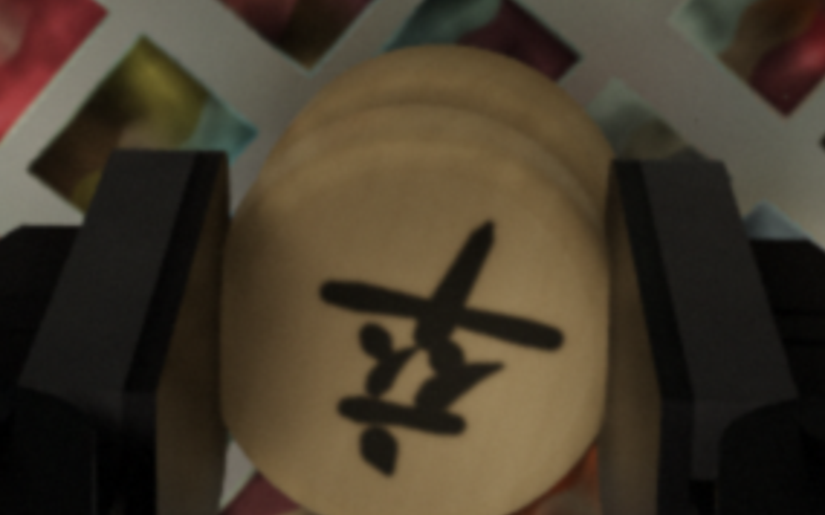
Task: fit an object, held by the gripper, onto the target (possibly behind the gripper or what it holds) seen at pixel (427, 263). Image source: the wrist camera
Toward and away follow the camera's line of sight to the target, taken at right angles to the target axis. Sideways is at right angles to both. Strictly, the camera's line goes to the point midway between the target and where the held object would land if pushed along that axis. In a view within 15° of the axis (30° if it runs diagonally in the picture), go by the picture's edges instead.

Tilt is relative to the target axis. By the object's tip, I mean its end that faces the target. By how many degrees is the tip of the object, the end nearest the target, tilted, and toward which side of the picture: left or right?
7.8° to the left
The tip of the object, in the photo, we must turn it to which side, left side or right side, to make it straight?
right
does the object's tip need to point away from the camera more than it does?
no
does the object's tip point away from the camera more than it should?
yes
